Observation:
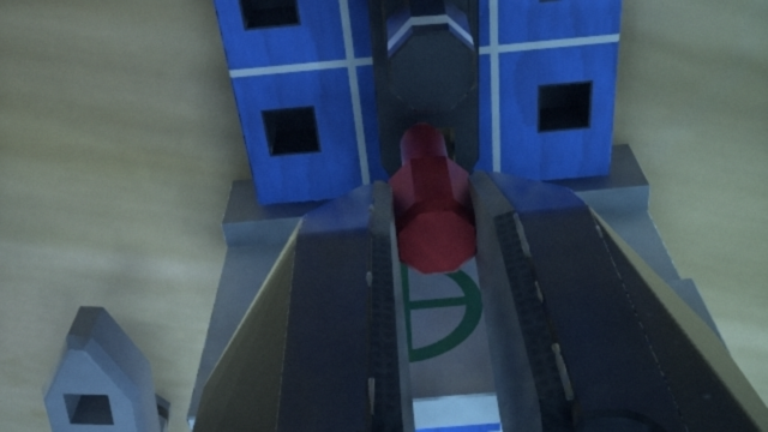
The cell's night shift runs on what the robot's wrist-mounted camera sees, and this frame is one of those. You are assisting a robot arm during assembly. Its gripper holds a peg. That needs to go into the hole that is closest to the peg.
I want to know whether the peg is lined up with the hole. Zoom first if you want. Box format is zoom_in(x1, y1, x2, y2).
zoom_in(290, 60, 560, 330)
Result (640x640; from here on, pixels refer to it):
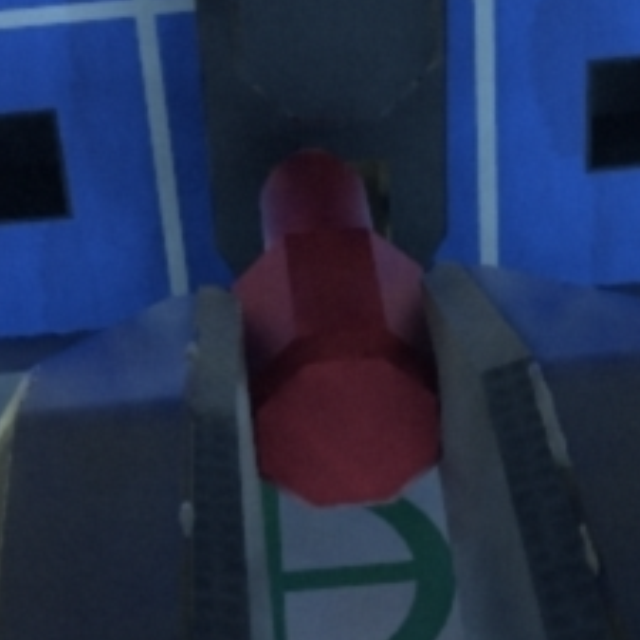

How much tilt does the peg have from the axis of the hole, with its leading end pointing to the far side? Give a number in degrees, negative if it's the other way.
0.3

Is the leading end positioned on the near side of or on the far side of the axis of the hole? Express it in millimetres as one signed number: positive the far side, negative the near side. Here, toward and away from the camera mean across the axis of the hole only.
-3.7

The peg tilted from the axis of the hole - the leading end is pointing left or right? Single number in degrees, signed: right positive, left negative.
-1.4

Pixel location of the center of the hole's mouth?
[330, 215]

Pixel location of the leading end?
[309, 176]

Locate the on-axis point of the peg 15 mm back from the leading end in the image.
[328, 306]

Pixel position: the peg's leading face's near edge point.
[305, 139]

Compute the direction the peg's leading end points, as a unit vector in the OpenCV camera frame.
[-0.03, -0.57, 0.82]

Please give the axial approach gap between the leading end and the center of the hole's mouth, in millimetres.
1.2 mm

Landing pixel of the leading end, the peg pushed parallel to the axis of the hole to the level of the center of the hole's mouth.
[308, 167]

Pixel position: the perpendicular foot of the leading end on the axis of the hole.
[331, 224]

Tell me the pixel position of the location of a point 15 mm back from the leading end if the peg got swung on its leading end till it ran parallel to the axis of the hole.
[322, 308]
